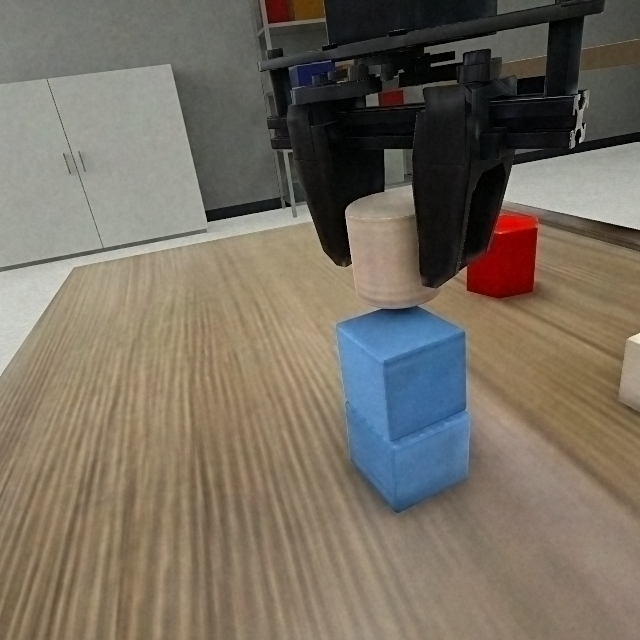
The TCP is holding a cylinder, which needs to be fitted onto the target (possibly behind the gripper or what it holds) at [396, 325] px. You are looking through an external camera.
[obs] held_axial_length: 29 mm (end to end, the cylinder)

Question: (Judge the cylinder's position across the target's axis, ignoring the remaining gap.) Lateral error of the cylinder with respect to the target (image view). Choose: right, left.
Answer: Right
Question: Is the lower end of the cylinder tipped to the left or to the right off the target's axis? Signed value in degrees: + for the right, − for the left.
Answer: +1.3
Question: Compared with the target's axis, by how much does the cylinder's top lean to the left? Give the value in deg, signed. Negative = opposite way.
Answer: +1.3
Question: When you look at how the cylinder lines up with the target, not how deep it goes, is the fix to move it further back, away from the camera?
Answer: No
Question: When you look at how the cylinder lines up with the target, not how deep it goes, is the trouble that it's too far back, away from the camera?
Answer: Yes
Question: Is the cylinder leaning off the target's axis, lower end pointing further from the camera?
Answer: yes
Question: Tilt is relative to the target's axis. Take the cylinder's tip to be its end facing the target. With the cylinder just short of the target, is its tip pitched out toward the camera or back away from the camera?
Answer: Back away from the camera
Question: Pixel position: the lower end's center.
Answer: [399, 289]
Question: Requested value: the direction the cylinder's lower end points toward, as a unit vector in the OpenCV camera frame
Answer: [0.16, 0.86, 0.48]
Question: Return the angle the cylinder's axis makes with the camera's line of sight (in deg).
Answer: 63.5 deg
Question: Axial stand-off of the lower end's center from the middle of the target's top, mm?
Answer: 3.9 mm
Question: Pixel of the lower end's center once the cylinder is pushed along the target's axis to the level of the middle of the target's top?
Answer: [399, 299]
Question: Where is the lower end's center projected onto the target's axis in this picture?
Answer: [395, 314]
